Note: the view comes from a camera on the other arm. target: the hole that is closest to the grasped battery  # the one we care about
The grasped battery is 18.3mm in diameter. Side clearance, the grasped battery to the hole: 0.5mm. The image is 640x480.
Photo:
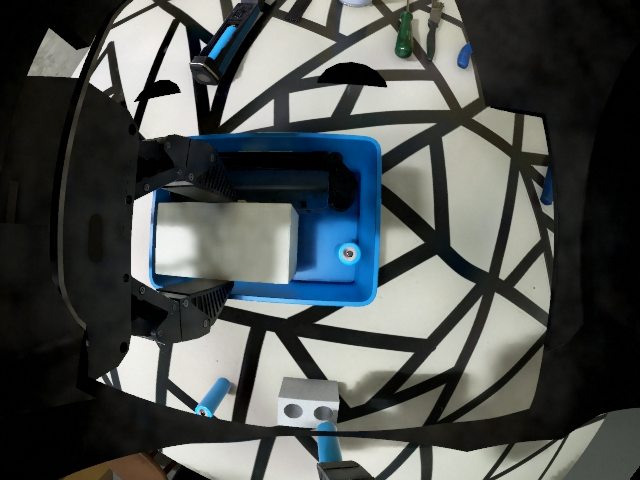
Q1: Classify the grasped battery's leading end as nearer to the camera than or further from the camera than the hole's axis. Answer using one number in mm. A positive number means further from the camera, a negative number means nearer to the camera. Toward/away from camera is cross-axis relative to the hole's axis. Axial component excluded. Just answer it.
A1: 0.1
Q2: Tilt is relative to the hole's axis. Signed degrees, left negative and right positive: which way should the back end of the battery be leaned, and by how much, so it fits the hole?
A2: -3.4°
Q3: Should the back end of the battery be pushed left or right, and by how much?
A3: Left, 3.4°
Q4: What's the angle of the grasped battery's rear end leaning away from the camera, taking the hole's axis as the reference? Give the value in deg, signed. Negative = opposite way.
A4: 0.4
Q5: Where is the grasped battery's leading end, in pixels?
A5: (326, 428)
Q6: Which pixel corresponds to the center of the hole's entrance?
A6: (323, 413)
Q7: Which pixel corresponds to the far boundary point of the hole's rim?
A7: (323, 420)
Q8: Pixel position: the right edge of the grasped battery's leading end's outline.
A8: (336, 428)
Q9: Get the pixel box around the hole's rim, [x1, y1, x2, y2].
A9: [313, 406, 332, 420]
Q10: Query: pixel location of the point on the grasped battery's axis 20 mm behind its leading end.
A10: (328, 442)
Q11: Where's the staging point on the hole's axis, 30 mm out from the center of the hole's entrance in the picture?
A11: (323, 431)
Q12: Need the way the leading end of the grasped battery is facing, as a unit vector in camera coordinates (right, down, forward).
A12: [-0.06, 0.01, 1.00]
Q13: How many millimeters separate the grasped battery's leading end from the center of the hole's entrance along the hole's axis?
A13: 25.8 mm
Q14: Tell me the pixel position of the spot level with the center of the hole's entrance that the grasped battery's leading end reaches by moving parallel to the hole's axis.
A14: (325, 413)
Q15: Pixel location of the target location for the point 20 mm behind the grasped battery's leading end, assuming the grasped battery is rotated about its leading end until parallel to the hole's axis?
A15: (326, 442)
